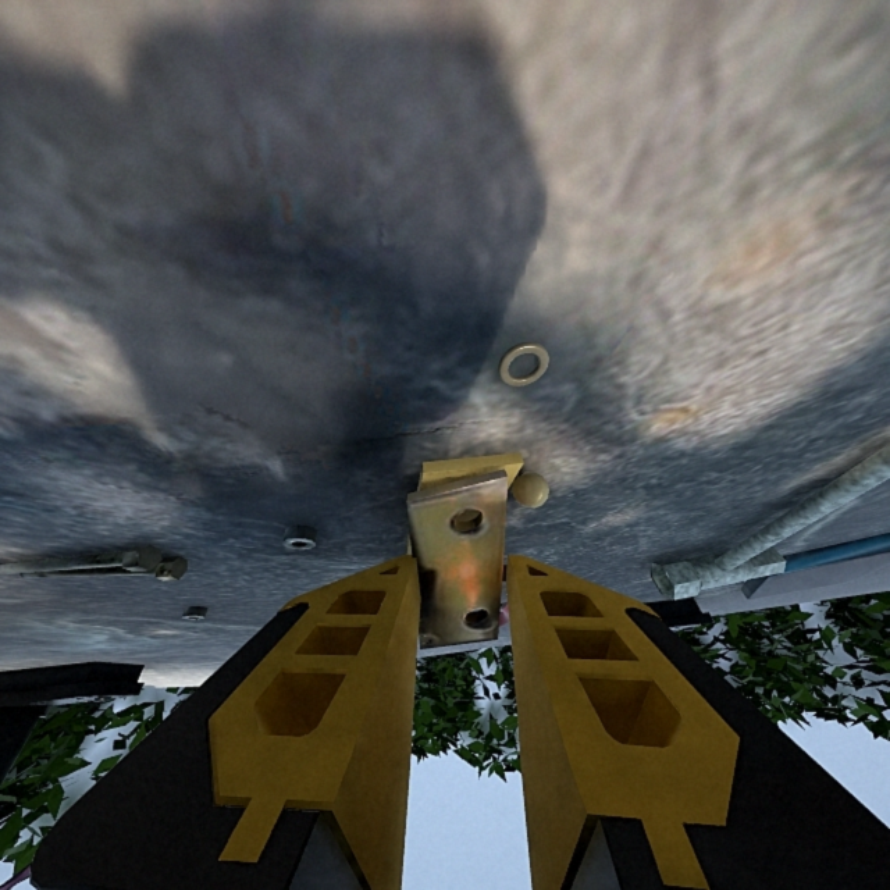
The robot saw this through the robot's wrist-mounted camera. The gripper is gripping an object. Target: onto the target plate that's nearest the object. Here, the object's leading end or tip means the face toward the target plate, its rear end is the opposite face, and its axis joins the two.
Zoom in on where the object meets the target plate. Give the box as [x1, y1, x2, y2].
[330, 370, 620, 660]
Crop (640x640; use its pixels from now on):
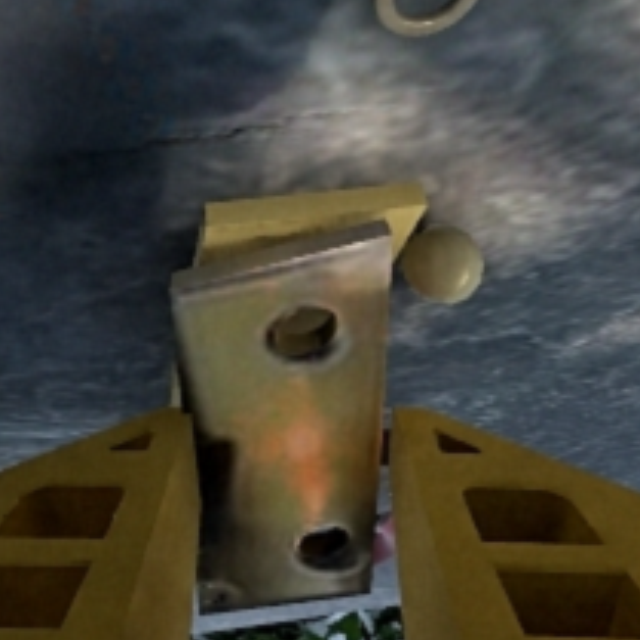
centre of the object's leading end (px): (279, 435)
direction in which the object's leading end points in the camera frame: [-0.02, -0.42, 0.91]
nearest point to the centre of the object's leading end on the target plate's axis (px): (280, 436)
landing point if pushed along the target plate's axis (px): (267, 334)

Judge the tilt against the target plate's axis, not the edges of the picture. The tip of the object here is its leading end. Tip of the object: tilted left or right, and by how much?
Right by 2.2°

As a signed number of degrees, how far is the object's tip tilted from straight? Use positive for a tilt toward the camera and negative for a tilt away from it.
-26.1°

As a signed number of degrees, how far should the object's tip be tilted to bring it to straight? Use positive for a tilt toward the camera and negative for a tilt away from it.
+26.1°

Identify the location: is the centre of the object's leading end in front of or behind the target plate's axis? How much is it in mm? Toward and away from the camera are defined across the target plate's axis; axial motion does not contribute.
0 mm
